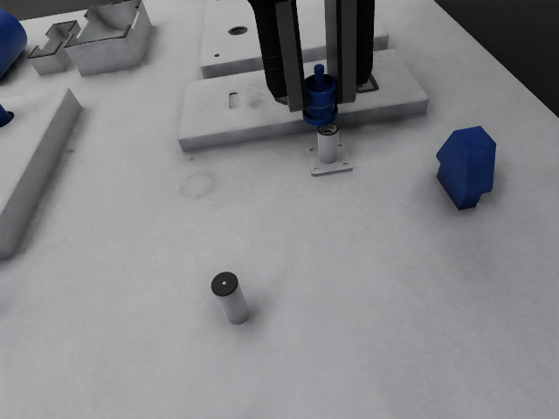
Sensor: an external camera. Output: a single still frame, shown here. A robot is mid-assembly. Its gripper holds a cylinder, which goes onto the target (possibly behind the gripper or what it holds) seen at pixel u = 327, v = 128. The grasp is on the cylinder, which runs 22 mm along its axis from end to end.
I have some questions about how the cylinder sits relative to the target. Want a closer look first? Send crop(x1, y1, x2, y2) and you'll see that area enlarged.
crop(250, 40, 360, 150)
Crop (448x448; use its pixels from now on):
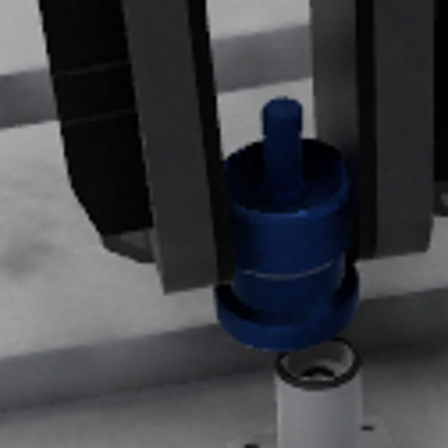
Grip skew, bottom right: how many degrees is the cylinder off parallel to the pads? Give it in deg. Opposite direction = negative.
0
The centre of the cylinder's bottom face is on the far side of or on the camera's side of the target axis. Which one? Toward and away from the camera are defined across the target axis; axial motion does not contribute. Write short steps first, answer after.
Bottom at [286, 307], target at [318, 358]
Gap along the axis ≈ 1.0 mm
Pushed straight on, it lands at [287, 315]
Its miss has a component of 44.4 px away from the camera
Scale that way ≈ 6.12 px/mm
Offset = 44.4 / 6.12 = 7.3 mm
Answer: far side
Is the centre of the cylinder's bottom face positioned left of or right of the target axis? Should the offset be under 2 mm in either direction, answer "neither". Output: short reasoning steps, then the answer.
Bottom at [286, 307], target at [318, 358]
Gap along the axis ≈ 1.0 mm
Pushed straight on, it lands at [287, 315]
Its miss has a component of 29.6 px left
Scale that way ≈ 10.12 px/mm
Offset = 29.6 / 10.12 = 2.9 mm
Answer: left
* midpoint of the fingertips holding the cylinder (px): [274, 168]
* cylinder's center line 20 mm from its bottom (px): [282, 129]
